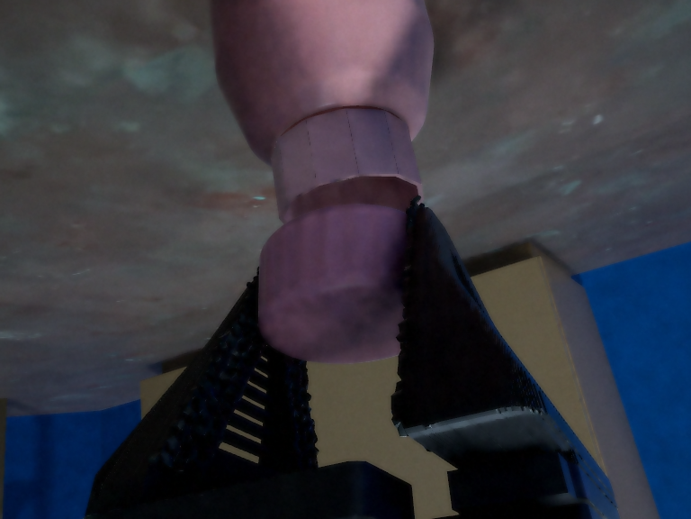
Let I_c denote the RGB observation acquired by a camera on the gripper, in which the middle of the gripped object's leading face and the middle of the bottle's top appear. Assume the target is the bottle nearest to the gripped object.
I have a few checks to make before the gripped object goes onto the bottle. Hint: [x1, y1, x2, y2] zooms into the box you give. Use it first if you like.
[150, 20, 510, 380]
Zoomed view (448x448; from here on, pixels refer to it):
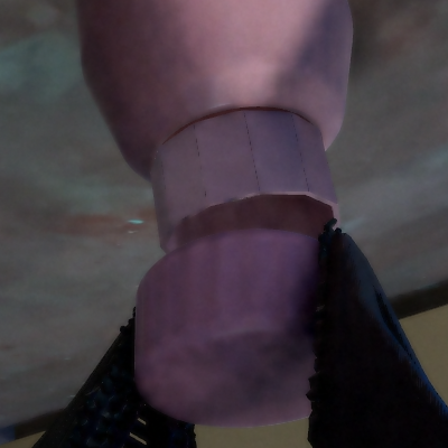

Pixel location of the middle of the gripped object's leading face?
(246, 291)

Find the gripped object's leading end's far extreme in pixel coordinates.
(254, 342)

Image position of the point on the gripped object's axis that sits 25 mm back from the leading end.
(254, 384)

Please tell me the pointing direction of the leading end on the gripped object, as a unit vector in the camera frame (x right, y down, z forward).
[-0.07, -0.84, 0.54]

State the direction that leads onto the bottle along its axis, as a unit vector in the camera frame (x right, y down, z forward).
[-0.17, -0.93, 0.31]

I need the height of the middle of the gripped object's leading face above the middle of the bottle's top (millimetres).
17 mm

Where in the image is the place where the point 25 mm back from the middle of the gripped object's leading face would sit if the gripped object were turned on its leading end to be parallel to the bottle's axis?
(264, 391)

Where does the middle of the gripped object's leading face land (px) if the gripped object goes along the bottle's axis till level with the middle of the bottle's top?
(235, 230)

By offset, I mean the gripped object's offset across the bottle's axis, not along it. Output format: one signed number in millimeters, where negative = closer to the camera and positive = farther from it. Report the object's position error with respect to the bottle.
-5

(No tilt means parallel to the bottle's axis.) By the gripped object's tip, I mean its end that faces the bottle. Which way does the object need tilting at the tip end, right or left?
Left

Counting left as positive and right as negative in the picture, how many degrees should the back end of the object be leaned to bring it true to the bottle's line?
-4°

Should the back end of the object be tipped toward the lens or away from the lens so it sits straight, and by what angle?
Away from the lens, 14°

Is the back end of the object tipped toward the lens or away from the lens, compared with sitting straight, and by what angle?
Toward the lens, 14°
